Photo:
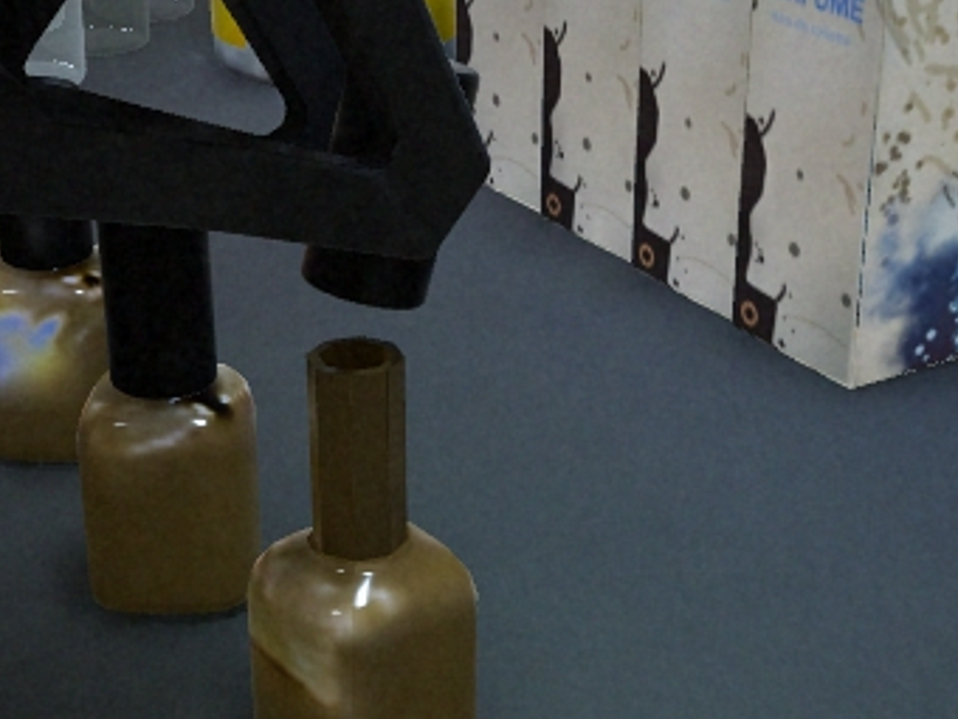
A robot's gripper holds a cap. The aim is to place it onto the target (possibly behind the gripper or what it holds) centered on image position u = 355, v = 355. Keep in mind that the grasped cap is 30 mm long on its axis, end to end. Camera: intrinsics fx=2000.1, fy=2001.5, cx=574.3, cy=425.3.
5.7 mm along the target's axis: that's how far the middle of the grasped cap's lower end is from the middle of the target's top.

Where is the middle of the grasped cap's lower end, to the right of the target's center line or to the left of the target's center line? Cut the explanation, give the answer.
right

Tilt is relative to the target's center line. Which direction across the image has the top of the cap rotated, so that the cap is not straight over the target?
Right

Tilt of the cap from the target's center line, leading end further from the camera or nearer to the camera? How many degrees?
nearer, 8 degrees

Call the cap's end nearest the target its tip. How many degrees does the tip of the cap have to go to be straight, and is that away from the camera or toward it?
8°, away from the camera

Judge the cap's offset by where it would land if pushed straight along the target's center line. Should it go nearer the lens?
Yes

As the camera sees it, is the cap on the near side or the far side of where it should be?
the far side
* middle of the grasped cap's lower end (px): (361, 291)
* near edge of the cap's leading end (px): (364, 307)
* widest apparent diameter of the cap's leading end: 129 px
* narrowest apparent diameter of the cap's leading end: 29 px
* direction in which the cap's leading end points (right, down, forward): [-0.26, 0.93, 0.27]
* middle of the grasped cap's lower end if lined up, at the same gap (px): (353, 312)
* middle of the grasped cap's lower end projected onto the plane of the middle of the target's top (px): (362, 334)
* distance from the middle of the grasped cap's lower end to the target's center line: 7 mm
